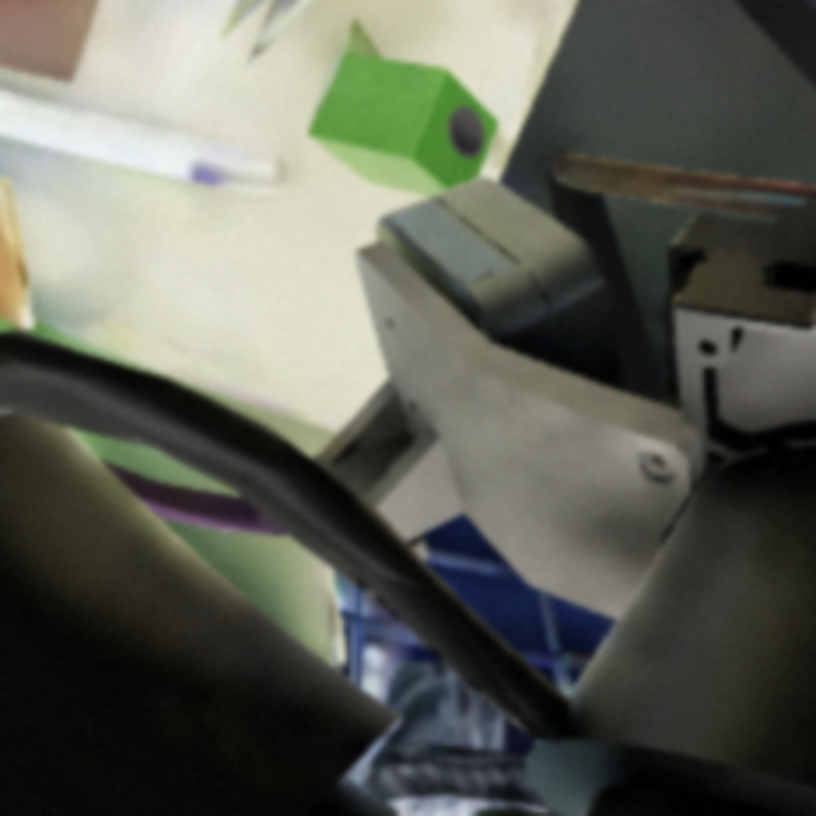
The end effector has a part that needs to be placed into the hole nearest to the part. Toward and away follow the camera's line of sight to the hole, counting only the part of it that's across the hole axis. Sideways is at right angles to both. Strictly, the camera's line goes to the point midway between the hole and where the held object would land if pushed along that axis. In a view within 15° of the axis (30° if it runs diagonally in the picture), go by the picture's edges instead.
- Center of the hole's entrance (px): (467, 132)
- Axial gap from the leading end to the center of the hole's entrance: 28 mm
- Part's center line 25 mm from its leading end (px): (651, 183)
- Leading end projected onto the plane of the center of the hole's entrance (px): (467, 152)

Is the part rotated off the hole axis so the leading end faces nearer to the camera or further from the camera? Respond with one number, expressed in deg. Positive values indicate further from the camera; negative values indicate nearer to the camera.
+1
